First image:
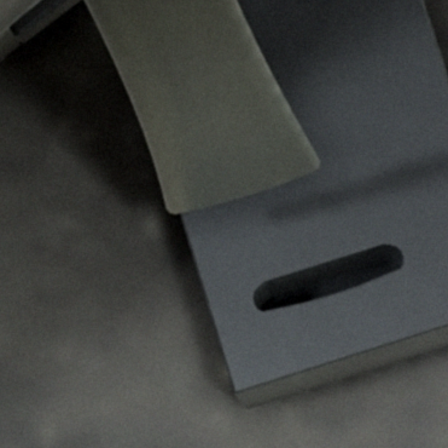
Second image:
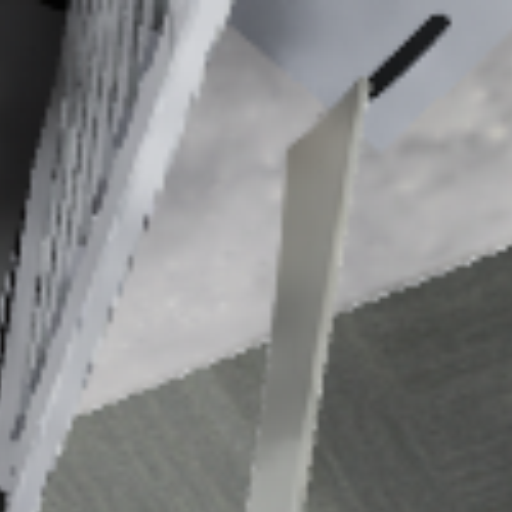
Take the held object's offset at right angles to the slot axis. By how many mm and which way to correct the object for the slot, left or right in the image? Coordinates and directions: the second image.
9 mm right
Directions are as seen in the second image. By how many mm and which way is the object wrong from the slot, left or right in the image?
9 mm left
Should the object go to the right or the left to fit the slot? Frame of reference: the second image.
It should go to the right.
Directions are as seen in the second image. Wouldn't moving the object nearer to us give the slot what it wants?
No
